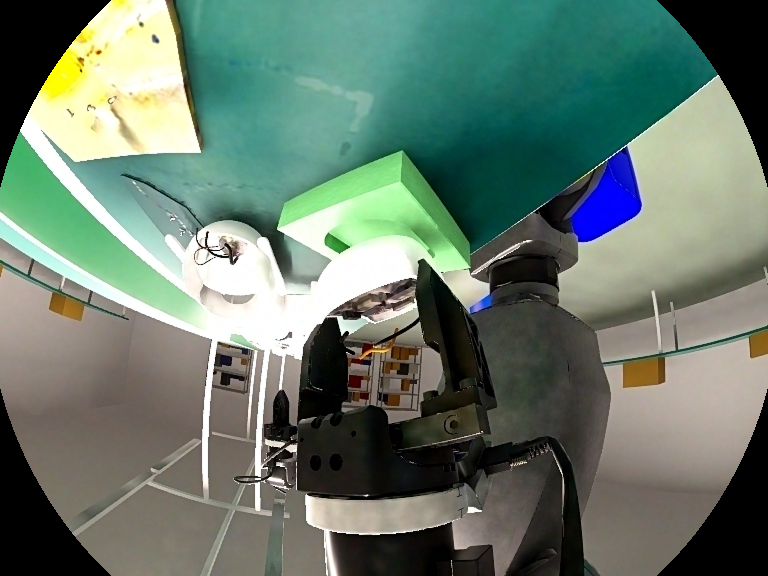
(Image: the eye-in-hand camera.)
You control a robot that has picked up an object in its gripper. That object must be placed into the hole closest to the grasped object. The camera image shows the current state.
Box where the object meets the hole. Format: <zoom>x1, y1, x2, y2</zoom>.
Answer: <zoom>240, 100, 510, 370</zoom>
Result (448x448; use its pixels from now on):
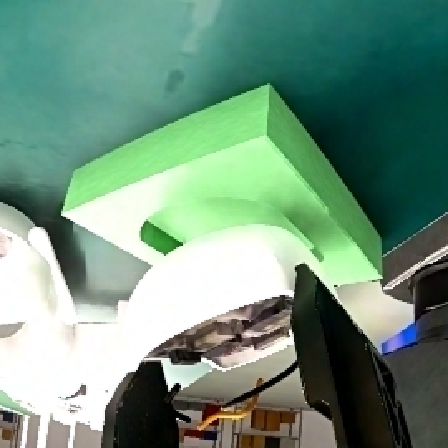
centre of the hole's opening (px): (232, 248)
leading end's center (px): (218, 269)
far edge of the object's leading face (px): (217, 299)
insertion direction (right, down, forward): [0.08, -0.95, 0.31]
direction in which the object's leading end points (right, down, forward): [-0.33, -0.90, 0.30]
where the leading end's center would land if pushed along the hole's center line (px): (223, 219)
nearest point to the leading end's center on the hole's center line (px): (228, 293)
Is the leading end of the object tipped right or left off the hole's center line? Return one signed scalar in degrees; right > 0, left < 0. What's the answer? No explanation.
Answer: -24
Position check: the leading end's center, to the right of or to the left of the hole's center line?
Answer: left
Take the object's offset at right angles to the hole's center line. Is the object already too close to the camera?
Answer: Yes
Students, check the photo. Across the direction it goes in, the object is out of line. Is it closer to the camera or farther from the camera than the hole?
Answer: Closer
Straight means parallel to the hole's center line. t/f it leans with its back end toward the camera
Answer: true
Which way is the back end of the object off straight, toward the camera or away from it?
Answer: Toward the camera, by 2°.
